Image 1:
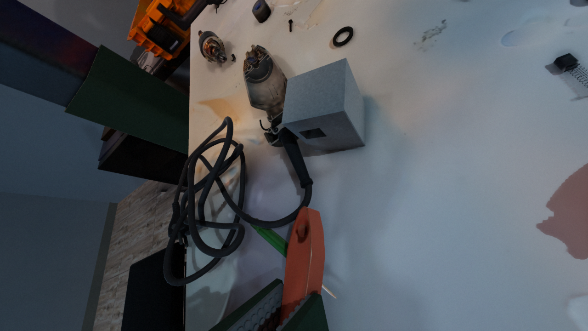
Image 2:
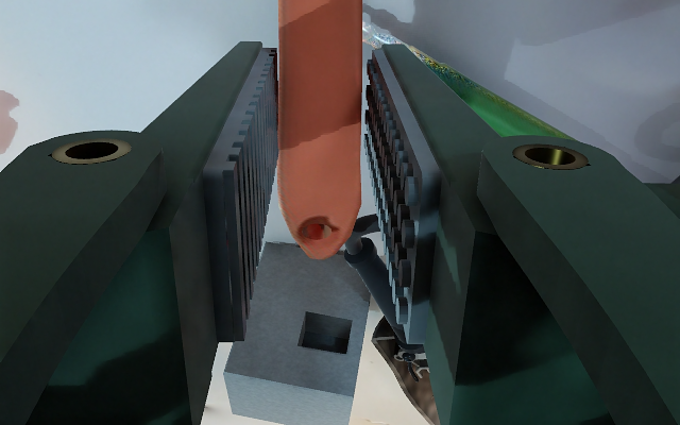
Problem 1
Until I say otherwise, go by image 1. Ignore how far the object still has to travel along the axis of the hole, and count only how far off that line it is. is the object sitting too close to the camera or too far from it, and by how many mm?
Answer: too close to the camera, 2.3 mm
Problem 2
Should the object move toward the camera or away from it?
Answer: away
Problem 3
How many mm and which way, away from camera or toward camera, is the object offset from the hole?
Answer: 2.3 mm toward the camera.
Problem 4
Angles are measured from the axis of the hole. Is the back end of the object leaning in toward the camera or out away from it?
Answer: toward
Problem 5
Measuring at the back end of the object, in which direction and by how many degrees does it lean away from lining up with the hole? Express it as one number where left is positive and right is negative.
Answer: +4°
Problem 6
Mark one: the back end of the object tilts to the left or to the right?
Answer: left
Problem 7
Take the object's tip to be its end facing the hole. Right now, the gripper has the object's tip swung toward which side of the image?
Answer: Right
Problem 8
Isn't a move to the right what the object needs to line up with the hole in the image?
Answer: No
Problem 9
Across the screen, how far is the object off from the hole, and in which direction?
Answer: 3.2 mm to the right
